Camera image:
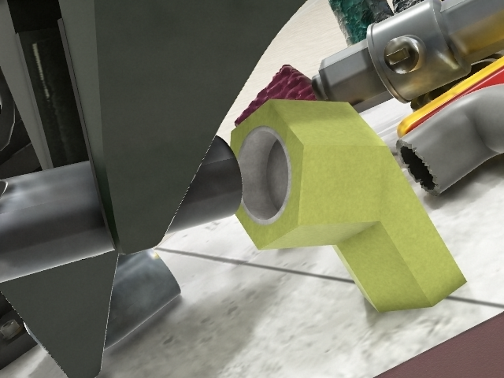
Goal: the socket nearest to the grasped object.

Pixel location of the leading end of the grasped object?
(218, 175)
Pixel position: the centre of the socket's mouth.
(262, 175)
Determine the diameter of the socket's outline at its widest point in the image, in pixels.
89
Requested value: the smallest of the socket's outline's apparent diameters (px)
49
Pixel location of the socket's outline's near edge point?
(288, 175)
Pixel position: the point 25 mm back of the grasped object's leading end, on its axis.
(147, 193)
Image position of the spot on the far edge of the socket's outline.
(238, 175)
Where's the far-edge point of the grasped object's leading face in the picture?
(196, 176)
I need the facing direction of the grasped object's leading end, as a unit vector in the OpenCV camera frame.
[0.81, -0.22, 0.55]
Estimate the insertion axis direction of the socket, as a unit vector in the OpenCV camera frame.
[0.84, -0.02, 0.55]
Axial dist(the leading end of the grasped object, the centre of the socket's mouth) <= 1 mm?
no
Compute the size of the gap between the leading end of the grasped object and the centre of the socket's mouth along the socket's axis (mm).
16
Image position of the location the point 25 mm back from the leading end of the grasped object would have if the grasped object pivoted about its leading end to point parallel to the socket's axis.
(144, 176)
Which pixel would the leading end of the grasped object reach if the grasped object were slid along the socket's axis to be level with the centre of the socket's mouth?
(262, 175)
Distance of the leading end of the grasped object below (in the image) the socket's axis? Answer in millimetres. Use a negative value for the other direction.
0
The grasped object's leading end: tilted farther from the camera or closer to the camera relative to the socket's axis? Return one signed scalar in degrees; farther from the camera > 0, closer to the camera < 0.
1
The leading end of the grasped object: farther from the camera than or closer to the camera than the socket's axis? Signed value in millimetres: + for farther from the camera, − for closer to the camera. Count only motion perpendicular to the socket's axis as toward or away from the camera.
0
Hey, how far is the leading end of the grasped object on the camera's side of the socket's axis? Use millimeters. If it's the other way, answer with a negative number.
0
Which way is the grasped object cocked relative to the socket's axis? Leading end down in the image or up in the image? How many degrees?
11° up
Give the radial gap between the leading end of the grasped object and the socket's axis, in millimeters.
0
